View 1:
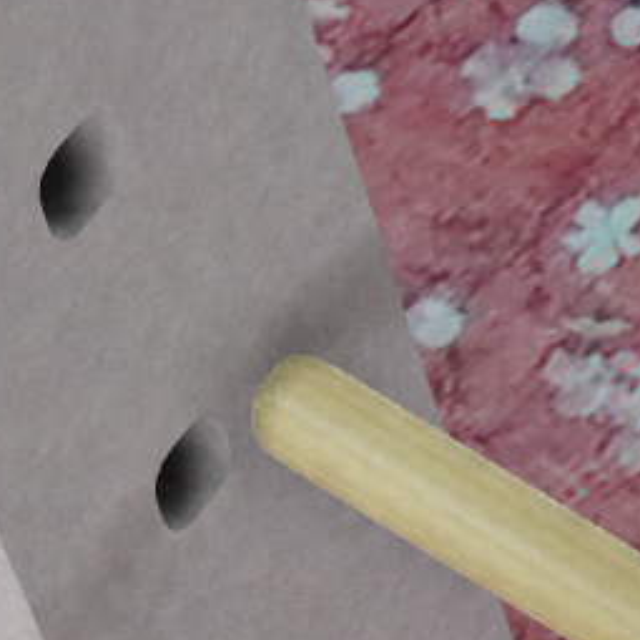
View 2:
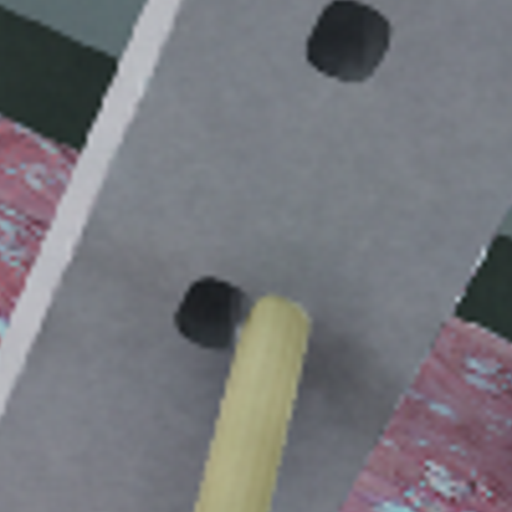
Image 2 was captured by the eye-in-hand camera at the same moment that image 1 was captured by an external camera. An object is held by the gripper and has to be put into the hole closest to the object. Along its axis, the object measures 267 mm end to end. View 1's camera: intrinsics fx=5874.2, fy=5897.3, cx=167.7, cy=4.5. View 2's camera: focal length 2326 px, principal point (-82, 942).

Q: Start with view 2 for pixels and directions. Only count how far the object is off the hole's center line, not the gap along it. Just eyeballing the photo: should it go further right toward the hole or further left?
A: It should go further left.
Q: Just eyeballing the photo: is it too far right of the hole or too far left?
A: It's too far right.
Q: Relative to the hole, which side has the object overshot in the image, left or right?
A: Right
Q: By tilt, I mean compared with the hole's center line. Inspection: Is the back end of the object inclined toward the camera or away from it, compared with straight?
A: The back end is inclined 15° away from the camera.
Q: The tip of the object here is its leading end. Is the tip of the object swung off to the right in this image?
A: Yes.
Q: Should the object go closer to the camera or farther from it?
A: Farther
